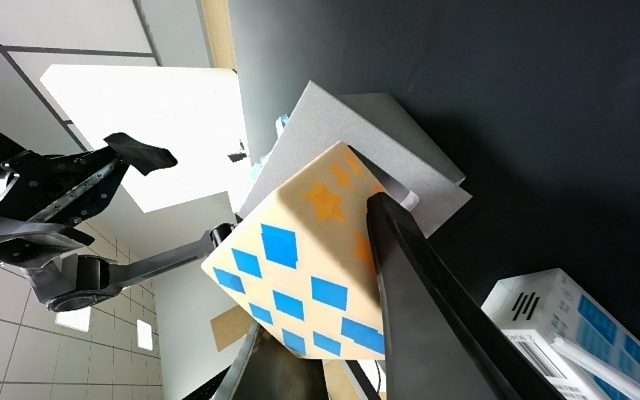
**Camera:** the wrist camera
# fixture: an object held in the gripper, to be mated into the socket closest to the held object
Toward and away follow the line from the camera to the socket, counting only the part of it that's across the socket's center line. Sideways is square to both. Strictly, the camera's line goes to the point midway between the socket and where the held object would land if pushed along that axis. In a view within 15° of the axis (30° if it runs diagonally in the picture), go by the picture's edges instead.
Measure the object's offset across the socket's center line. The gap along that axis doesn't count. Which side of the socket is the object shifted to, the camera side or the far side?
The camera side, 1.2 mm.
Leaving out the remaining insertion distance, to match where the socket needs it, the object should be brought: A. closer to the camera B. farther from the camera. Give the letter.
B
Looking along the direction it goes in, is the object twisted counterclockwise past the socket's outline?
No.
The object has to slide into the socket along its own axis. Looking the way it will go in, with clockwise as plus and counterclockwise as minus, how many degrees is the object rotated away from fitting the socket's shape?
+13°
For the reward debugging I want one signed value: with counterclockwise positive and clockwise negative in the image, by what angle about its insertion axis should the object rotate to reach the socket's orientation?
13°
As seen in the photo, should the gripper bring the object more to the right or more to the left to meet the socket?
It should bring it more to the right.
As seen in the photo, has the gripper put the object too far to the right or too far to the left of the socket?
It has put it too far to the left.
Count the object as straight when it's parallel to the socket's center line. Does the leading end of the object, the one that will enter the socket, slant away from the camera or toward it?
toward
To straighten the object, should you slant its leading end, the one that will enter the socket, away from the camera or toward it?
away
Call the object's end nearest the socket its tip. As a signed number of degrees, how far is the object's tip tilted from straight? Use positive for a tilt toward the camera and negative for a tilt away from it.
+16°
